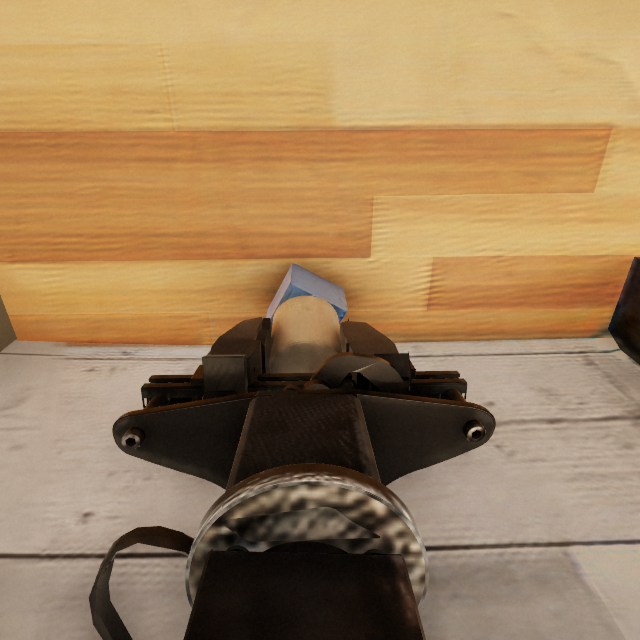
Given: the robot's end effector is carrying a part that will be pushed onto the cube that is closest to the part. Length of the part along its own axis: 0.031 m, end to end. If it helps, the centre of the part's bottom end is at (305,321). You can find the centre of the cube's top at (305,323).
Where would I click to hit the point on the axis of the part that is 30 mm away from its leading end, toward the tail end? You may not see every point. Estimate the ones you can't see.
(306,369)

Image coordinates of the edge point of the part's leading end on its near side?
(306,294)

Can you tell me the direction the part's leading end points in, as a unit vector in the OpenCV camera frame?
[-0.03, -0.61, 0.79]

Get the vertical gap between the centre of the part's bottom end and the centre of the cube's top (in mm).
7.1 mm

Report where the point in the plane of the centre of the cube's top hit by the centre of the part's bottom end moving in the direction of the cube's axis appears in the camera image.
(305,314)

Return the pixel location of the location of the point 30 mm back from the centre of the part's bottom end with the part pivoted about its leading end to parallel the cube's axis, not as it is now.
(305,357)

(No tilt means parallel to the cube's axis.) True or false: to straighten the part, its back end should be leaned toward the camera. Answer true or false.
true

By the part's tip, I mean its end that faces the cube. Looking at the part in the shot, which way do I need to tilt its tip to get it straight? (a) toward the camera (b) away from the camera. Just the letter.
b

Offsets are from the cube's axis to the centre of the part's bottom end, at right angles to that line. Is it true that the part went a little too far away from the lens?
No
